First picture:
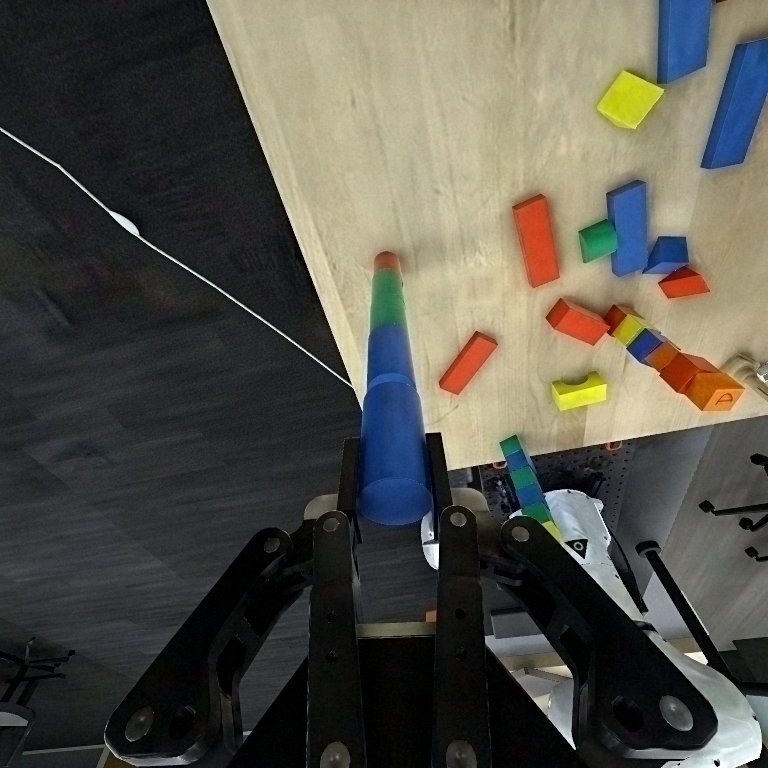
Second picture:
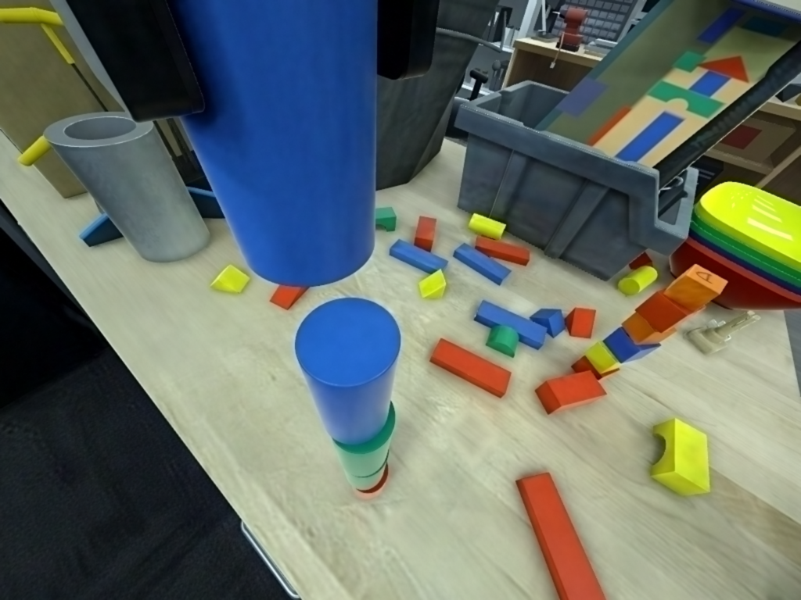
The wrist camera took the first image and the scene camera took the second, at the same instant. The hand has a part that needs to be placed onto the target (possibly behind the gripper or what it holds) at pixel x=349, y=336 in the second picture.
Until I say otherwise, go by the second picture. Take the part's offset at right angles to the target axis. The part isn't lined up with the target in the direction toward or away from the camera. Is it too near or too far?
Too far
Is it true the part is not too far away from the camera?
No
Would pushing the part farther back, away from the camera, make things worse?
Yes
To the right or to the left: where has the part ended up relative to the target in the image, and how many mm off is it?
To the left, 6.2 mm
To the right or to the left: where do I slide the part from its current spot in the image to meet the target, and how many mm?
To the right, 6.2 mm
